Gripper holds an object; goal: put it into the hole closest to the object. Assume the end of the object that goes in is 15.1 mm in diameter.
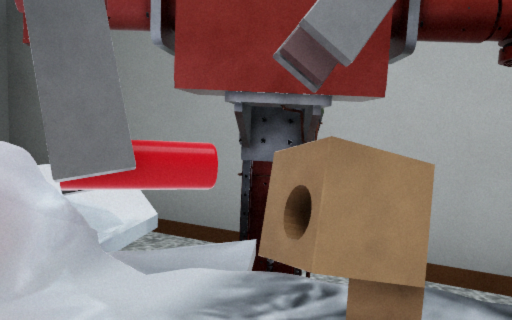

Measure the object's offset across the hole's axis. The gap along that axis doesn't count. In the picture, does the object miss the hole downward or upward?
It misses upward in the picture.
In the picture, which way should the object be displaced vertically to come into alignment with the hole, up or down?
Down
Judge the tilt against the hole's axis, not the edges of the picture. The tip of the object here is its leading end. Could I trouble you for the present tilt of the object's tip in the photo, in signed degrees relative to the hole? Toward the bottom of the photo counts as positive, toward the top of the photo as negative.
-11°
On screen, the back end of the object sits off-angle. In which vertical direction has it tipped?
Down
